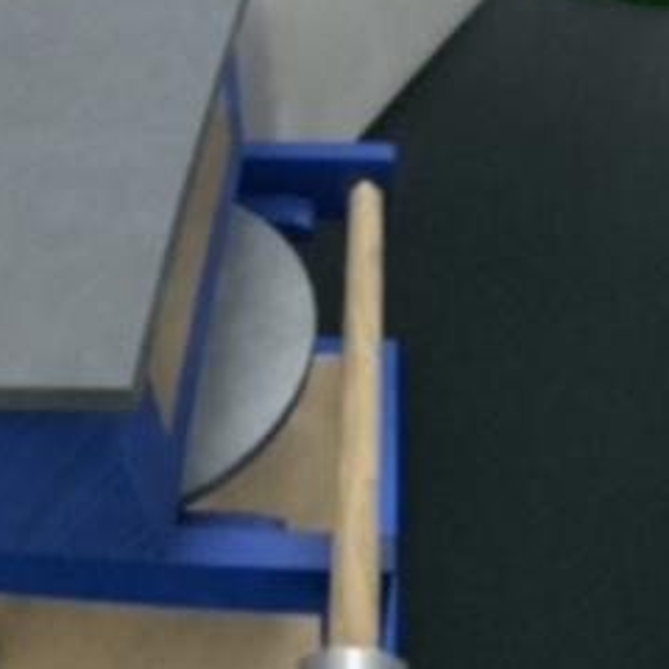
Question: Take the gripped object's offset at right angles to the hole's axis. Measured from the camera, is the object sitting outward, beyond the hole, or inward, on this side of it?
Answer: Inward
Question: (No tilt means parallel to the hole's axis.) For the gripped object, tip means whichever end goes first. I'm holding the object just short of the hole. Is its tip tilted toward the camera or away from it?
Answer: Away from the camera.
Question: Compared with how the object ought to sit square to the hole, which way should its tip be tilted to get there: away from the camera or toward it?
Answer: Toward it
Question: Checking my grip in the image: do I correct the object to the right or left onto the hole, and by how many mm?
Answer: Left, 3.2 mm
